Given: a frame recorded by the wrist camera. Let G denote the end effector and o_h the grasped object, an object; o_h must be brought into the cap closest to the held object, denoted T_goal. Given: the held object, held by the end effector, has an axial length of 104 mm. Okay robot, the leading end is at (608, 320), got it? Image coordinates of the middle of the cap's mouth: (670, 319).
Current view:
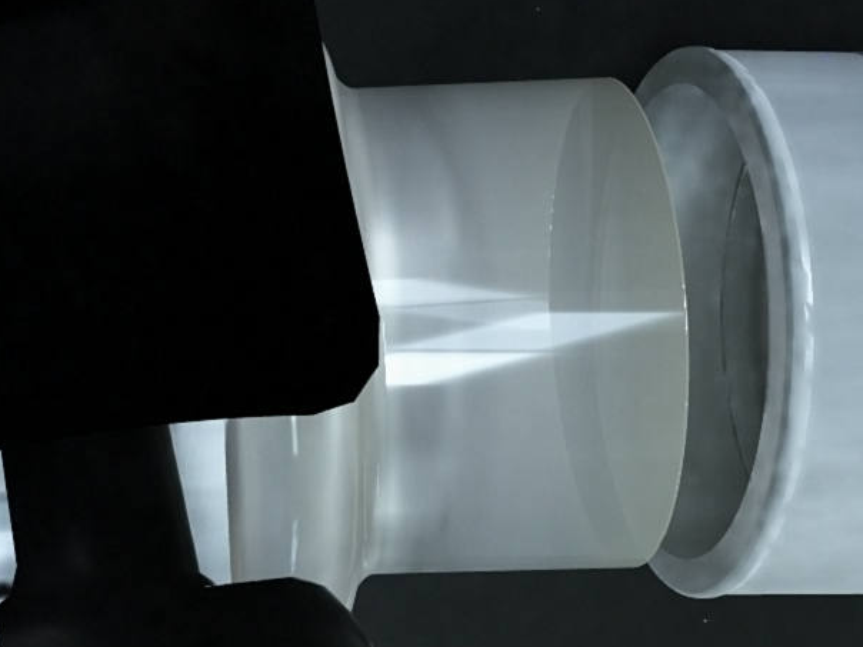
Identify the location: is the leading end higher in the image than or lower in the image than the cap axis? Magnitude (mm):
Lower, 0.1 mm

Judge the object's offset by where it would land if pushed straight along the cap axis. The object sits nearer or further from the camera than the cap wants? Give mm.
Nearer, 2.9 mm.

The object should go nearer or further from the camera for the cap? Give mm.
Further, 2.9 mm.

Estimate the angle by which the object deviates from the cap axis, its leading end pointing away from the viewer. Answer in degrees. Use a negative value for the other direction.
-2

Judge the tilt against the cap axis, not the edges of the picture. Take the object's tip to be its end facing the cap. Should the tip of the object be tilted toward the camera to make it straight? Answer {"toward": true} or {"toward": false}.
{"toward": false}

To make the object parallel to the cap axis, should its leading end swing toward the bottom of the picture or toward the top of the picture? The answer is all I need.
Down

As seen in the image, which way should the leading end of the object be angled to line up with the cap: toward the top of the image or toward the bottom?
bottom

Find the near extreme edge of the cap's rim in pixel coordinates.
(772, 319)

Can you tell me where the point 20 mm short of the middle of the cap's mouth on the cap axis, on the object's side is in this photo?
(401, 318)

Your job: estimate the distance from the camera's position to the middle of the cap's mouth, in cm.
10.3 cm

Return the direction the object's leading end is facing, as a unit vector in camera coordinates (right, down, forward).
[1.00, -0.04, -0.05]

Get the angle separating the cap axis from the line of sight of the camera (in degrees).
71 degrees

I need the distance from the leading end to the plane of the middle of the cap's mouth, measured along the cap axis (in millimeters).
5.5 mm

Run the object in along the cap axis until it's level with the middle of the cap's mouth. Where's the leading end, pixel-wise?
(684, 320)

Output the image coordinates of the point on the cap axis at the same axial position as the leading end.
(596, 318)

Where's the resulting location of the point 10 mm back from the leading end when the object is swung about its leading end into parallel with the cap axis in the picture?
(469, 319)
